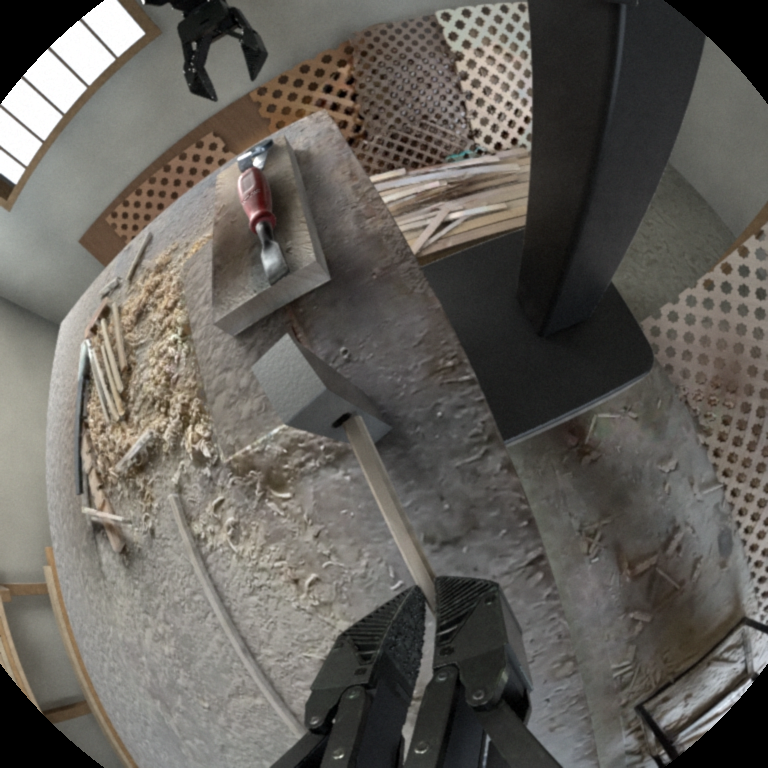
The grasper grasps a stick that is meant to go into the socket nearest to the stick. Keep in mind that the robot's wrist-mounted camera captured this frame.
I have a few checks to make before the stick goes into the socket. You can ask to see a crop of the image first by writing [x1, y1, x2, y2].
[300, 390, 410, 500]
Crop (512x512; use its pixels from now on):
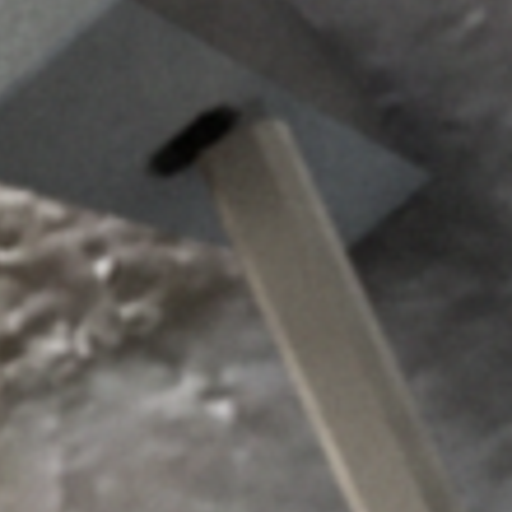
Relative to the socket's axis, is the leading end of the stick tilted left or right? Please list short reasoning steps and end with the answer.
Leading end at (241, 142)
30 mm back along its center line: (349, 381)
If it were straight, that would be at (398, 347)
The difference has a component of 60.0 px left
At about 9.14 px/mm, that's 60.0 / 9.14 = 6.6 mm
Its tail end leans asin(6.6 / 30) = 13° that way, so its leading end points right
So: Right
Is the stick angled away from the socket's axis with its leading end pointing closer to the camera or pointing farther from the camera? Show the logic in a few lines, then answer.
If it were straight, the stick would be seen about 69° from end-on
It's seen about 75° from end-on
Its tail end leans 75 - 69 = 6° farther from the camera, so its leading end points closer to the camera
So: Closer
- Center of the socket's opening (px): (193, 142)
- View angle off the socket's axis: 68°
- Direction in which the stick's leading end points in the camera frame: [-0.42, -0.85, 0.31]
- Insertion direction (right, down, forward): [-0.60, -0.71, 0.38]
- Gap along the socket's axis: 2.7 mm
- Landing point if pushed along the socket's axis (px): (228, 124)
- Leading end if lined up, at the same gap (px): (206, 160)
